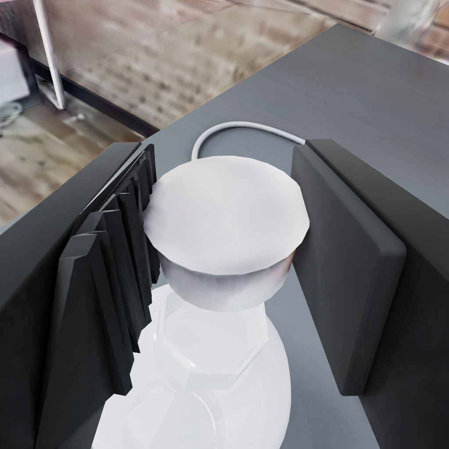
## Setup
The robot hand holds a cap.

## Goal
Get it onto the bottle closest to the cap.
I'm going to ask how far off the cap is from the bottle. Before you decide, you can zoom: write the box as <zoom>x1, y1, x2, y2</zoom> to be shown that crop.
<zoom>60, 160, 340, 440</zoom>
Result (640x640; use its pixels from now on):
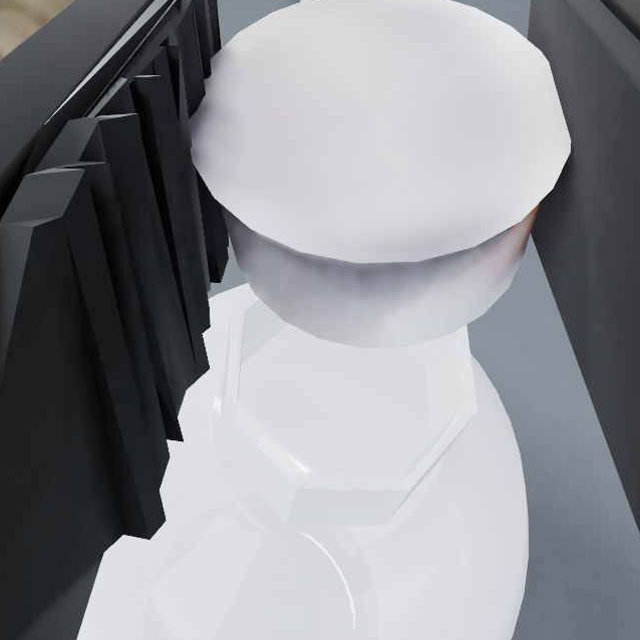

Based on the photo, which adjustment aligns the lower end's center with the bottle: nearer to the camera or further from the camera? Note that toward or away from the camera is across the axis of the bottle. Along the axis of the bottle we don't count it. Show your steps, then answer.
Lower end at (378, 213), bottle at (352, 356)
Gap along the axis ≈ 4.7 mm
Pushed straight on, it lands at (371, 237)
Its miss has a component of 119.4 px further from the camera
Scale that way ≈ 8.35 px/mm
Offset = 119.4 / 8.35 = 14.3 mm
=> Nearer

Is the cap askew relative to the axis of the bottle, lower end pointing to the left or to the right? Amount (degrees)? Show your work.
Lower end at (378, 213)
10 mm back along its center line: (379, 150)
If it were straight, that would be at (396, 155)
The difference has a component of 17.6 px to the left
At about 10.28 px/mm, that's 17.6 / 10.28 = 1.7 mm
Its back end leans asin(1.7 / 10) = 10° that way, so its lower end points to the right
=> 10 deg right

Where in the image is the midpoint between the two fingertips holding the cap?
(375, 86)

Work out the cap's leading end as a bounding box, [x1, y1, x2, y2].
[230, 110, 527, 348]

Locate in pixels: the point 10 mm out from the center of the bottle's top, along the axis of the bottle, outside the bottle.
(367, 309)
